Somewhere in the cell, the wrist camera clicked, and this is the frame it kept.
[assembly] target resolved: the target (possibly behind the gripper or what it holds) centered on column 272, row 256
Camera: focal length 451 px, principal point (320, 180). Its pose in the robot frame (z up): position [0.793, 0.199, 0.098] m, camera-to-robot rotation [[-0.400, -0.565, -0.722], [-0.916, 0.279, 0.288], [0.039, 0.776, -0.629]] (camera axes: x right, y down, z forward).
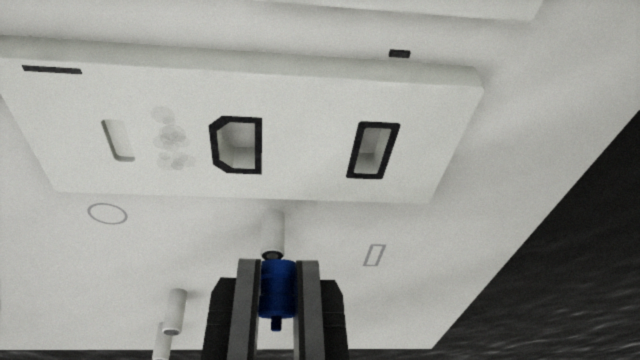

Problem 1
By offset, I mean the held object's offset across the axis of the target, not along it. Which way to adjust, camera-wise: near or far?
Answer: Far.
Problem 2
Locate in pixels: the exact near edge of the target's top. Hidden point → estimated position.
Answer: (272, 250)
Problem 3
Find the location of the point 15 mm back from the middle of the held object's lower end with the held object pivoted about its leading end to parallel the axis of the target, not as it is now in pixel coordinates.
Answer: (277, 308)
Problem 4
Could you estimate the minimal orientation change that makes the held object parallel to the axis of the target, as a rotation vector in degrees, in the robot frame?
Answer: [7, 12, 0]
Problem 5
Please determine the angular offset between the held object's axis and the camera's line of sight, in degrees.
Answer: 76°
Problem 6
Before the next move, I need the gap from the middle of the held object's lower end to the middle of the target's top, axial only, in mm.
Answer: 5 mm
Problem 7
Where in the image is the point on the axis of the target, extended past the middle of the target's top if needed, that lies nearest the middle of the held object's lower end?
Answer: (271, 268)
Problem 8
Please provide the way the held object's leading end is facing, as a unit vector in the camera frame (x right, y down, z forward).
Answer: [-0.01, -0.91, 0.42]
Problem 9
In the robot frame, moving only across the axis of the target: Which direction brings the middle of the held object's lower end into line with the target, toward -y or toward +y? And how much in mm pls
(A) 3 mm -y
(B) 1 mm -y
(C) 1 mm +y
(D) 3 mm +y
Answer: D
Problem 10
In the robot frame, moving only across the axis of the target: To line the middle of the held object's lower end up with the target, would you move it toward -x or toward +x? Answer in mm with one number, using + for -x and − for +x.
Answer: +2
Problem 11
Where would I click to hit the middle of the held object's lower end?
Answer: (278, 263)
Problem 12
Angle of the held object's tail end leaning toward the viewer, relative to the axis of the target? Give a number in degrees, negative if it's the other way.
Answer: -14
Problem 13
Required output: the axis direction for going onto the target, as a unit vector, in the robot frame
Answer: [0.00, 0.00, -1.00]
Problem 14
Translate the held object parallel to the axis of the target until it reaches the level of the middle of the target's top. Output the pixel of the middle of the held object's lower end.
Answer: (278, 251)
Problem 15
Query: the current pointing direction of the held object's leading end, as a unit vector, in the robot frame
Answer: [0.21, -0.13, -0.97]
